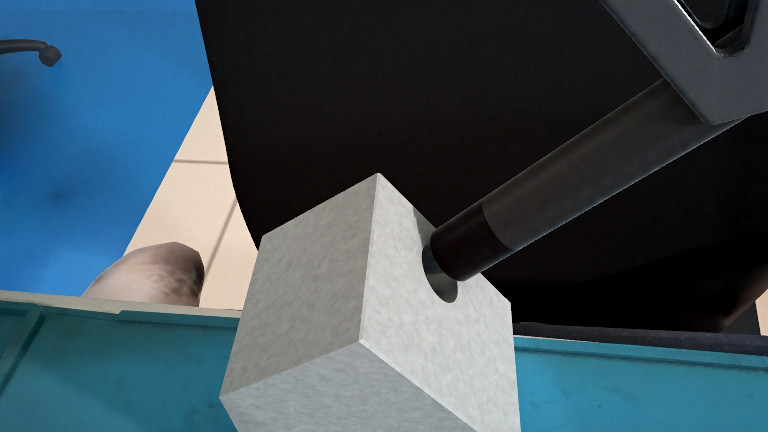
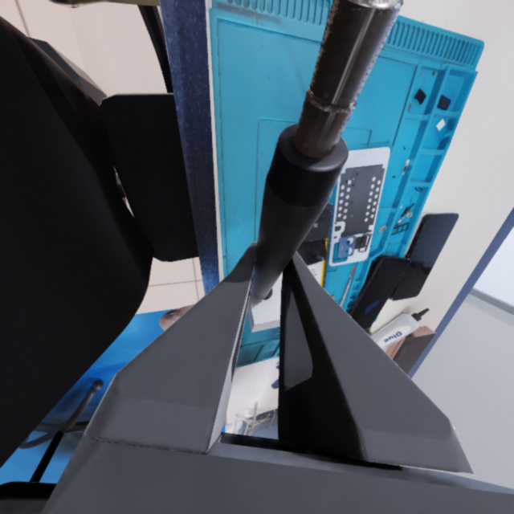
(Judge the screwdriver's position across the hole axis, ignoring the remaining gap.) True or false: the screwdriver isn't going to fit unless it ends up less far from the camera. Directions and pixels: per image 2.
False
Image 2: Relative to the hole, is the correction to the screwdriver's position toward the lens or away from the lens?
Away from the lens
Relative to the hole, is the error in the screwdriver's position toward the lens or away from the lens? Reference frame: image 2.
Toward the lens
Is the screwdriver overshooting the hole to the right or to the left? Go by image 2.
left
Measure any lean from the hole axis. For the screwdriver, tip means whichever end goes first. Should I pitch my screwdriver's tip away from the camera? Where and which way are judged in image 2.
No.
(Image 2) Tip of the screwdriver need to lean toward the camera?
Yes
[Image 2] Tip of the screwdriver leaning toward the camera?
No
